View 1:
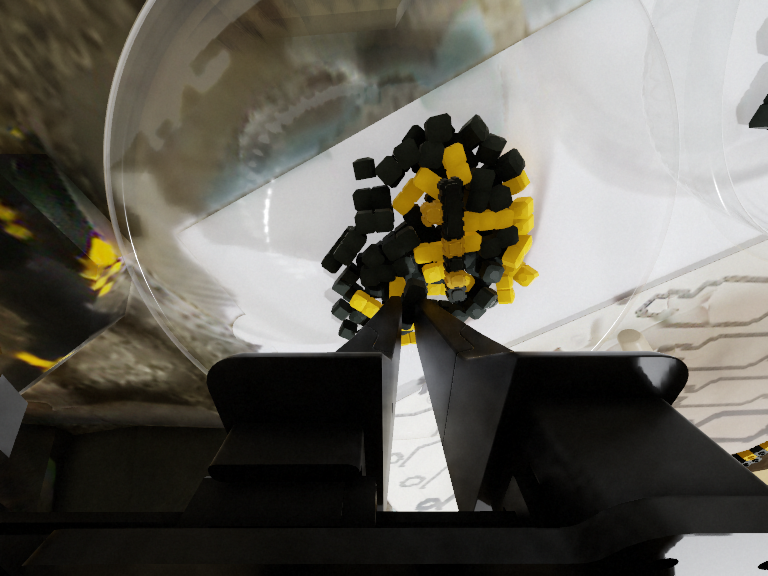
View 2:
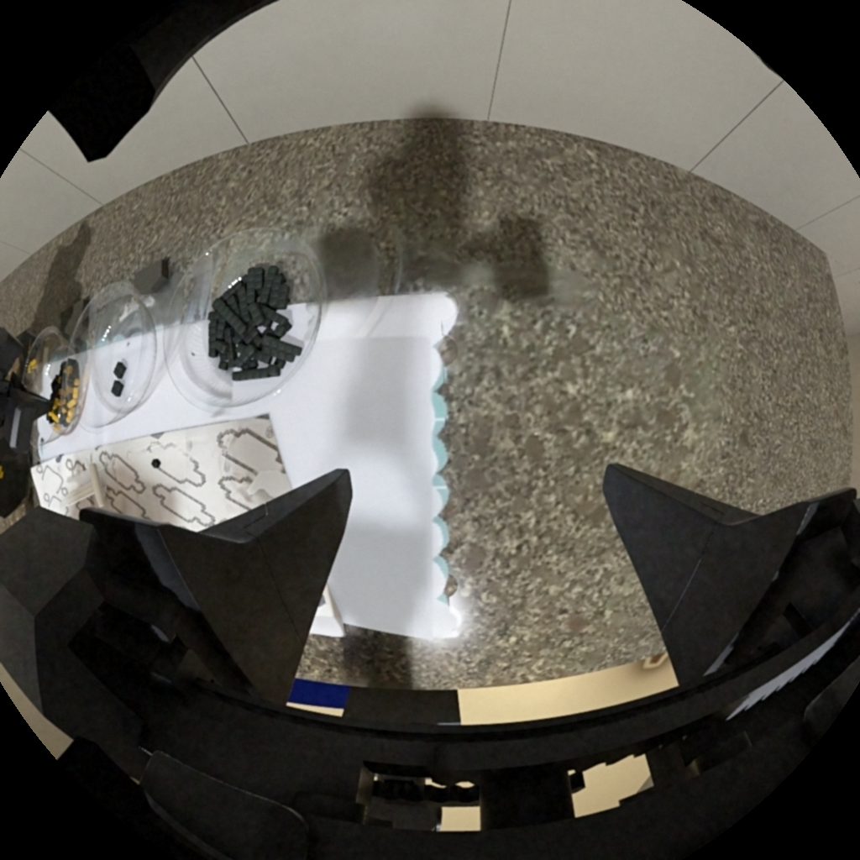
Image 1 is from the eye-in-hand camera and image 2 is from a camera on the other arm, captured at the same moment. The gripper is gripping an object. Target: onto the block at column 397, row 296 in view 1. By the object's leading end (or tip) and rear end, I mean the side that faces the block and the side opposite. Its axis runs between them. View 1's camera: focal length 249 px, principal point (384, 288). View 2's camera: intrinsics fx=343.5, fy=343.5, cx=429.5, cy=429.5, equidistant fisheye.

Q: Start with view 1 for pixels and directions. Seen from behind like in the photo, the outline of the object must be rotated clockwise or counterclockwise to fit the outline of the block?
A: counterclockwise
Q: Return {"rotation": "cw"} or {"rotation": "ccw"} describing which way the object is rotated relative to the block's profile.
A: {"rotation": "cw"}
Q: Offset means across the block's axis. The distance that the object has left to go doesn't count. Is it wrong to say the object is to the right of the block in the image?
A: No
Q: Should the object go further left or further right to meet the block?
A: left
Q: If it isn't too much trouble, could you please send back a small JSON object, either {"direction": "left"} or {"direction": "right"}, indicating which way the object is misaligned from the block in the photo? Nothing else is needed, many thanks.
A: {"direction": "right"}
